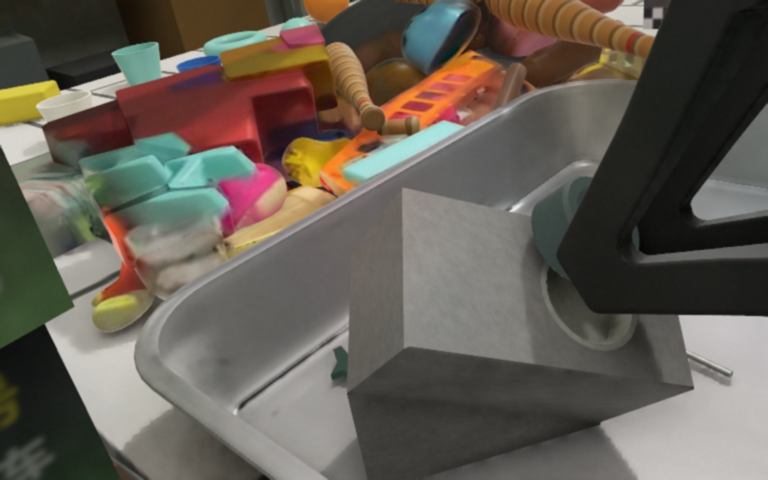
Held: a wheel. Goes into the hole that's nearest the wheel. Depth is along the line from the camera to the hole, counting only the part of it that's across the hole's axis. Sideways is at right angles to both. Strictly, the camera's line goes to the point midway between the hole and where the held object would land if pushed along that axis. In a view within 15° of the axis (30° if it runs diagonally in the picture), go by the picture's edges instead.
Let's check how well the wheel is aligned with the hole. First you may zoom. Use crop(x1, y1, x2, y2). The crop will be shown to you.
crop(450, 100, 740, 390)
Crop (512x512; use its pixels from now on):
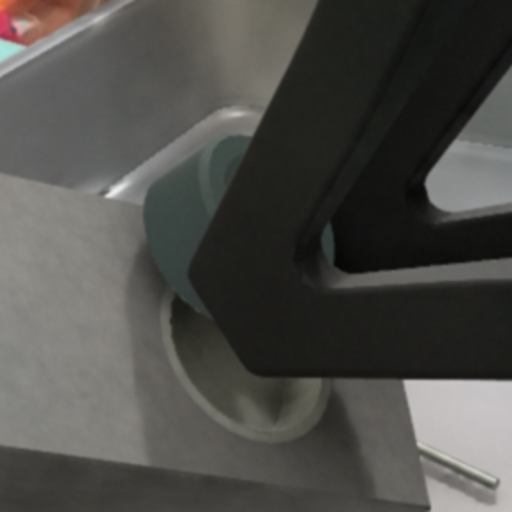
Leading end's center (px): (205, 249)
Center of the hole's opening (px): (247, 344)
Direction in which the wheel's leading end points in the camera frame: [-0.50, 0.44, 0.74]
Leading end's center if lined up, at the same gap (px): (261, 336)
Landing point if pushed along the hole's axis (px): (192, 259)

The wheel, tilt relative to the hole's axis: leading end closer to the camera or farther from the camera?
Closer
